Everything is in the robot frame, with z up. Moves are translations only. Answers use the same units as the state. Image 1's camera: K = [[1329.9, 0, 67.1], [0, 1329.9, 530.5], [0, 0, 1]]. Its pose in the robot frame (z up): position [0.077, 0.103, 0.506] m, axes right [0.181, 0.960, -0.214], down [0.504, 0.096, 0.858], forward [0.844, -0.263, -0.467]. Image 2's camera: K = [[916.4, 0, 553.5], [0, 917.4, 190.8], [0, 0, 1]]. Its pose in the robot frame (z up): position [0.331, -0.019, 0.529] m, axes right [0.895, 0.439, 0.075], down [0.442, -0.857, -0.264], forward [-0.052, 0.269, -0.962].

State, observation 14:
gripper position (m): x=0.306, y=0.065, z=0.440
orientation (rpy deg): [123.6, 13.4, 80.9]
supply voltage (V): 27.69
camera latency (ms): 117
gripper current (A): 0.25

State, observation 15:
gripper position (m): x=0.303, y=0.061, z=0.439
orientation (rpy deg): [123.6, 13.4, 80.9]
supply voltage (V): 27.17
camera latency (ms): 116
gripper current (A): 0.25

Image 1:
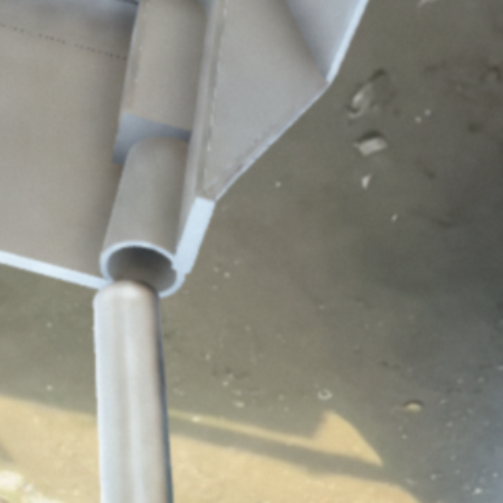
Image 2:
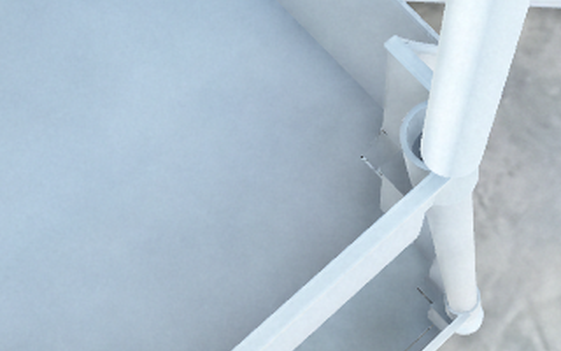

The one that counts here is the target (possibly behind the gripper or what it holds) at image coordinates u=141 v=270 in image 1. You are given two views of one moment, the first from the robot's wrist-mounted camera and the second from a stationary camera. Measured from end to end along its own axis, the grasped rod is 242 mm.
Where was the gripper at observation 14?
x=0.306, y=0.065, z=0.440
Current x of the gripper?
0.303
